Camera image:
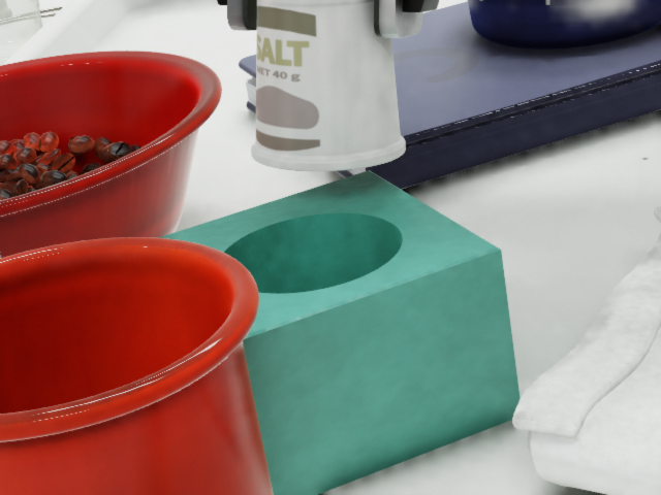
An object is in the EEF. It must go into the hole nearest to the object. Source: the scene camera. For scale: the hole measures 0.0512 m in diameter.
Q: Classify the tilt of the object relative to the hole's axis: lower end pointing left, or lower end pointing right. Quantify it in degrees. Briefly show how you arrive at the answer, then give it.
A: Lower end at (328, 152)
30 mm back along its center line: (324, 52)
If it were straight, that would be at (312, 56)
The difference has a component of 12.9 px right
At about 3.46 px/mm, that's 12.9 / 3.46 = 3.7 mm
Its rear end leans asin(3.7 / 30) = 7° that way, so its lower end points left
Final answer: Left, 7°
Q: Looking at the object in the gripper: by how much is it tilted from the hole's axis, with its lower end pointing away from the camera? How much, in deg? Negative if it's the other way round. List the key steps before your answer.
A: If it were straight, the object would be seen about 70° from end-on
It's seen about 76° from end-on
Its rear end leans 76 - 70 = 6° farther from the camera, so its lower end points closer to the camera
Final answer: -6
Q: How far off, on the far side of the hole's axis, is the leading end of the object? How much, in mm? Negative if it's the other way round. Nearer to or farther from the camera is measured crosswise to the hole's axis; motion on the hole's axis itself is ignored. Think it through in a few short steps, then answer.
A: Lower end at (328, 152), hole at (309, 251)
Gap along the axis ≈ 11.4 mm
Pushed straight in, it lands at (334, 188)
Its miss has a component of 58.0 px farther from the camera
Scale that way ≈ 1.33 px/mm
Offset = 58.0 / 1.33 = 43.6 mm
Final answer: 43.6
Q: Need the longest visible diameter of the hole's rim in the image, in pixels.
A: 187 px
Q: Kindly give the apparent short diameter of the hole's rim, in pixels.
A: 74 px
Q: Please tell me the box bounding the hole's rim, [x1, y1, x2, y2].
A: [218, 213, 402, 293]
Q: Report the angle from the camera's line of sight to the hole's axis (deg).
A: 67°
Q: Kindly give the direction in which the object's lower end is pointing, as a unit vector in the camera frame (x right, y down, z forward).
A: [0.04, 0.96, 0.29]
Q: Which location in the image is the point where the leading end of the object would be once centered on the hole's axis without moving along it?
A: (302, 213)
